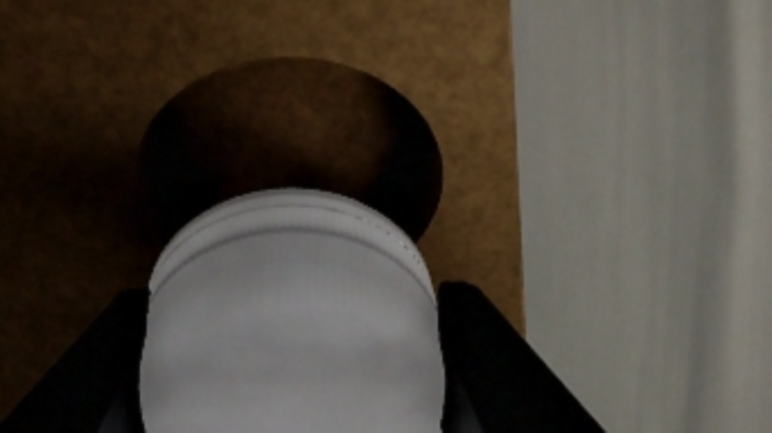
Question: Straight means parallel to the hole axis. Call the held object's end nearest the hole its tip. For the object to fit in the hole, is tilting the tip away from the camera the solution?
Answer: No
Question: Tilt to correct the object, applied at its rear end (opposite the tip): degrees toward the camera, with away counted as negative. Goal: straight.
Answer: -7°
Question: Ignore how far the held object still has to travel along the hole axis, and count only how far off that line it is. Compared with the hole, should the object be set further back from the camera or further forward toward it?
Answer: Further forward
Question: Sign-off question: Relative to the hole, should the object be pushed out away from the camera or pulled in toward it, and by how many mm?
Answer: In toward the camera, 10.1 mm
